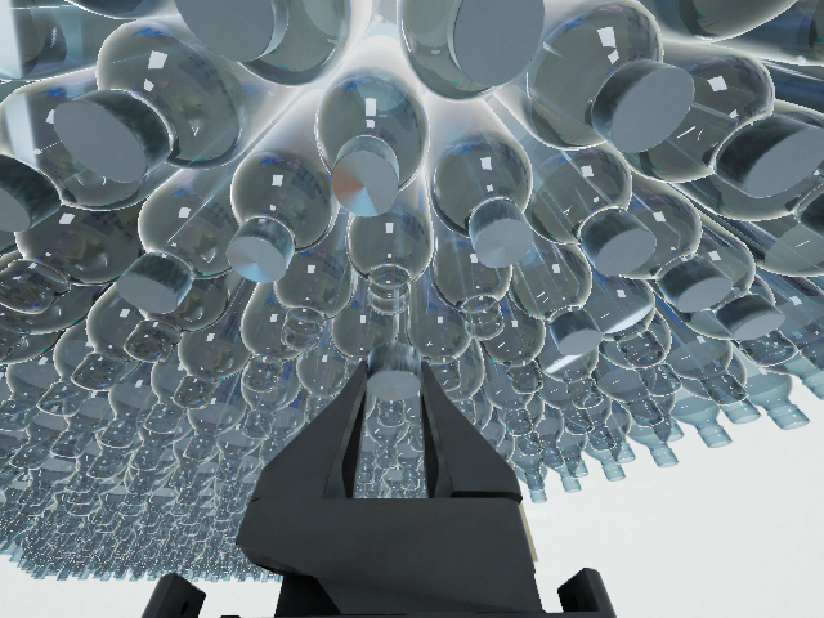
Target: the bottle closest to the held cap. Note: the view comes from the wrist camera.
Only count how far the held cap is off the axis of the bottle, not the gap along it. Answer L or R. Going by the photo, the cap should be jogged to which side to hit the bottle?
L

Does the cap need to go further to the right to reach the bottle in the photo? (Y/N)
N

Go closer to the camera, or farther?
Closer.

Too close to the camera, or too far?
Too far.
